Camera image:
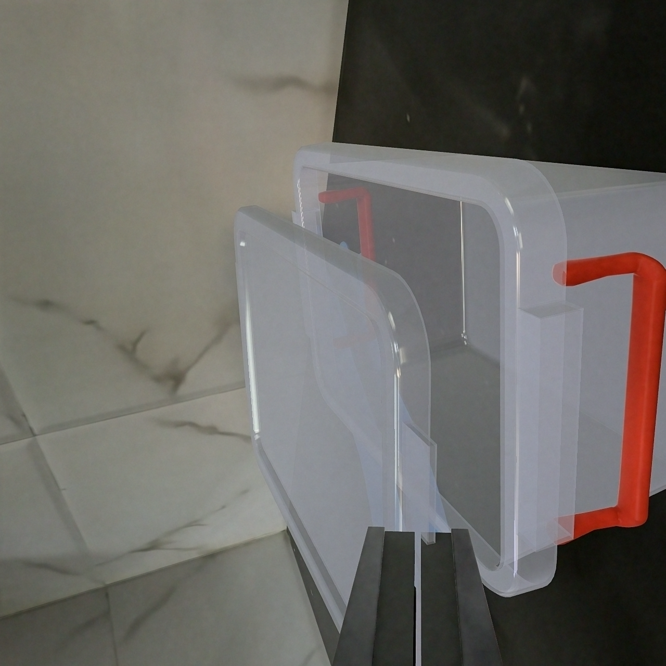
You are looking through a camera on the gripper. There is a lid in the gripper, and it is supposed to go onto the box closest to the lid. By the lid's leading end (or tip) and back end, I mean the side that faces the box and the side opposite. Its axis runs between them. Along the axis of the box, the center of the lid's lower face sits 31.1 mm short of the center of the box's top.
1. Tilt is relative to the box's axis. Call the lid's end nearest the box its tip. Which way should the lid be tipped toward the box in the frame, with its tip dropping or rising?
rising

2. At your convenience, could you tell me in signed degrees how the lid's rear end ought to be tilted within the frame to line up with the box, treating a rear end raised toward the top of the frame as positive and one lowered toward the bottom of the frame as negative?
-4°

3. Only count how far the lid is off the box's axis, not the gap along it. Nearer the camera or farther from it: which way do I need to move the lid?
Nearer the camera.

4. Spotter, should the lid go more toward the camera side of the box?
Yes

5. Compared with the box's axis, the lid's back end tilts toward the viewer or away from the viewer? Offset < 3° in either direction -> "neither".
neither

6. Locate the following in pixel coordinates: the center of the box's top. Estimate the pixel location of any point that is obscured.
(375, 329)

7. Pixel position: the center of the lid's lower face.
(313, 405)

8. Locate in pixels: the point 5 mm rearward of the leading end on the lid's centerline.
(301, 407)

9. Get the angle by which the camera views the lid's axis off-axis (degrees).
75

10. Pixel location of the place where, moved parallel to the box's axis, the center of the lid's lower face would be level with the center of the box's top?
(383, 387)

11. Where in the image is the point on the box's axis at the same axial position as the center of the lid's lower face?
(304, 344)
